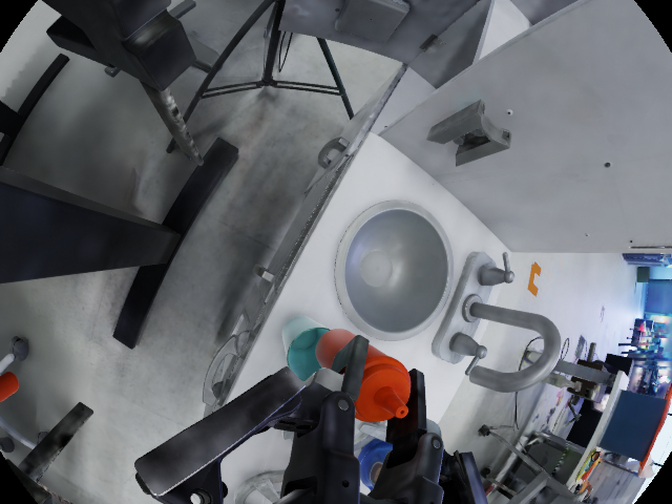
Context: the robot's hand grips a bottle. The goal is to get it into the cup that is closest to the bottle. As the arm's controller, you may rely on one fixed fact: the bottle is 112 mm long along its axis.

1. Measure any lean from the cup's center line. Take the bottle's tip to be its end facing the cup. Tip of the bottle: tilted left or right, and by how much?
Right by 6°
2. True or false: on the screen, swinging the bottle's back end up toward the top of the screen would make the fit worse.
True
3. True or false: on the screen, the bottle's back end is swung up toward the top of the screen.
True
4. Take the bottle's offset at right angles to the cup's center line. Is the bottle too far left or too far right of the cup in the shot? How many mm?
Right, 13.9 mm
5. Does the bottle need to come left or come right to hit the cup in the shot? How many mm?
Left, 13.9 mm
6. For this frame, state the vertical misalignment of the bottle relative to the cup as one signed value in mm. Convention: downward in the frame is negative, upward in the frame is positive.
+6.7 mm
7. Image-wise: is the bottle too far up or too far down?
Too far up
